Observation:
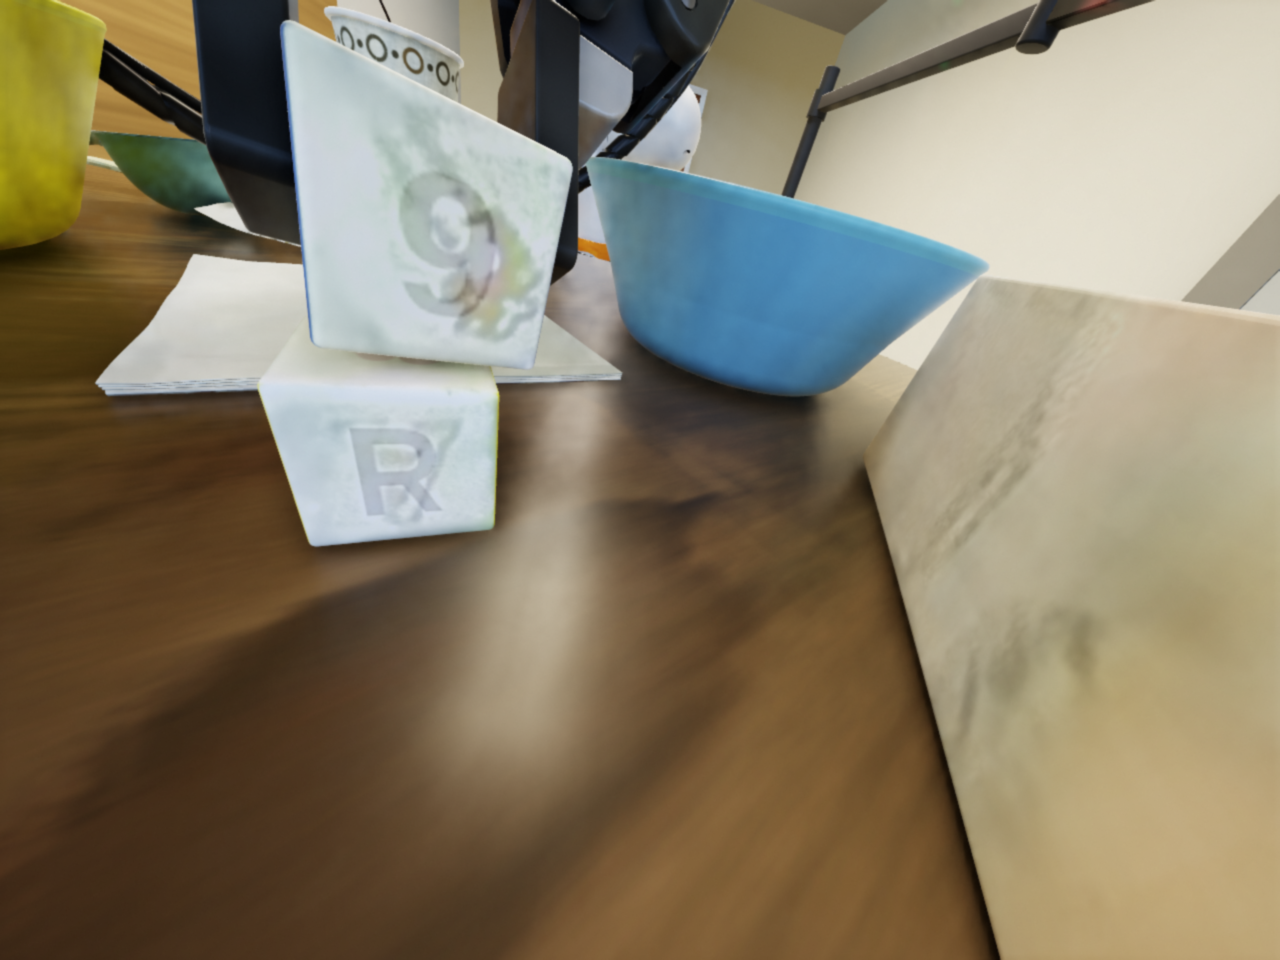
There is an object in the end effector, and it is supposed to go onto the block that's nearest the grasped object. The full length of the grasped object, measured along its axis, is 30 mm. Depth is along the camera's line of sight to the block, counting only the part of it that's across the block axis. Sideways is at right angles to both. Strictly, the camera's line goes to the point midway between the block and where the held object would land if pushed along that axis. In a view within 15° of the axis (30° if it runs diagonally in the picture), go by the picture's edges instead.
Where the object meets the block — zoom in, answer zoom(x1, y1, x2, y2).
zoom(170, 0, 750, 580)
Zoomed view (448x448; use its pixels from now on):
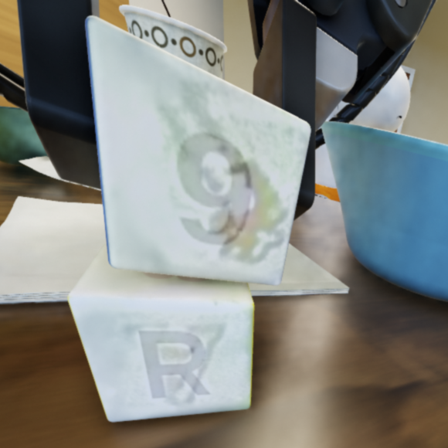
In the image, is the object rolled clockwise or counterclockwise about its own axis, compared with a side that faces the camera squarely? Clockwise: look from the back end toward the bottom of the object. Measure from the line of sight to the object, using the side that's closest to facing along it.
Counterclockwise
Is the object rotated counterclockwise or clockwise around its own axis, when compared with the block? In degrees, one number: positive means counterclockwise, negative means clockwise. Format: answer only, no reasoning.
10.8
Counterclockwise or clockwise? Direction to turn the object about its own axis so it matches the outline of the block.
Clockwise
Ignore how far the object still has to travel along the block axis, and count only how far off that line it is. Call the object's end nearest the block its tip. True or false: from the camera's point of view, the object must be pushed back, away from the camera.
False
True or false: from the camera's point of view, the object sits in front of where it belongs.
False
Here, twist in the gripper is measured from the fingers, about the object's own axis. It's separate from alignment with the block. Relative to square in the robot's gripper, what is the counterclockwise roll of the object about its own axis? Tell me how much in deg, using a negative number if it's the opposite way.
3.8
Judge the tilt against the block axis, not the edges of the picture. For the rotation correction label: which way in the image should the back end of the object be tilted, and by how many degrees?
Left, 7.3°
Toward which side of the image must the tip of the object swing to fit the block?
Right
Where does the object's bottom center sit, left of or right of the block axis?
Right
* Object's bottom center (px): (193, 253)
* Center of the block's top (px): (173, 270)
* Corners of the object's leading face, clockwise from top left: (104, 218), (241, 244), (282, 288), (109, 270)
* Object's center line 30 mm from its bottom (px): (201, 82)
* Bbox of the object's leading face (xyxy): [104, 218, 282, 288]
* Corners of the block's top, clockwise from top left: (101, 241), (240, 254), (254, 302), (60, 296)
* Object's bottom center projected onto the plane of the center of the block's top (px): (194, 265)
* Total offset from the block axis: 6 mm
